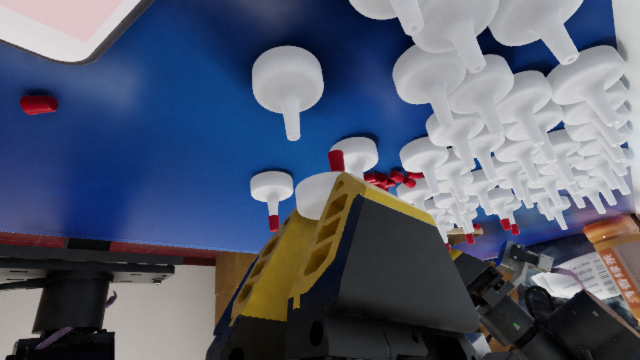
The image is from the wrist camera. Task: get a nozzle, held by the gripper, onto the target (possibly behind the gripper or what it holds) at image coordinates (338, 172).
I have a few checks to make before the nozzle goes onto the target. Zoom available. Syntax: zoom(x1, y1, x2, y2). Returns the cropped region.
zoom(270, 130, 370, 230)
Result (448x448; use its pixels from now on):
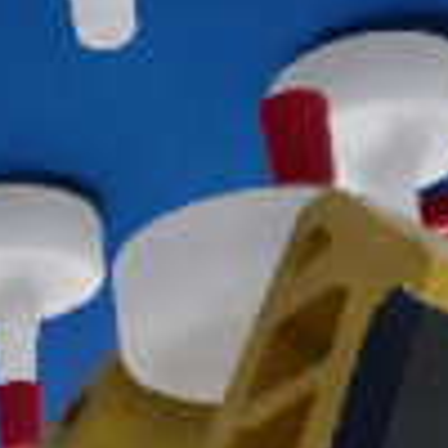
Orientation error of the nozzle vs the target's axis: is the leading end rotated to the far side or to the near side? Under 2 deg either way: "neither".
neither
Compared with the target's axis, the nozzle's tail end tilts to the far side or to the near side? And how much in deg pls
0 deg
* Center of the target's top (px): [306, 189]
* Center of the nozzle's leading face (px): [260, 256]
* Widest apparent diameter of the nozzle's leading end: 298 px
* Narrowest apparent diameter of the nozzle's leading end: 123 px
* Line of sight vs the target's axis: 63 deg
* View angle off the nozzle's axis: 66 deg
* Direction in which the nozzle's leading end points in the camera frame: [-0.12, -0.89, 0.44]
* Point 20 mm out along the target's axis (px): [334, 358]
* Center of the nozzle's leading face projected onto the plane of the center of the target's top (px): [252, 198]
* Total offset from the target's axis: 6.0 mm
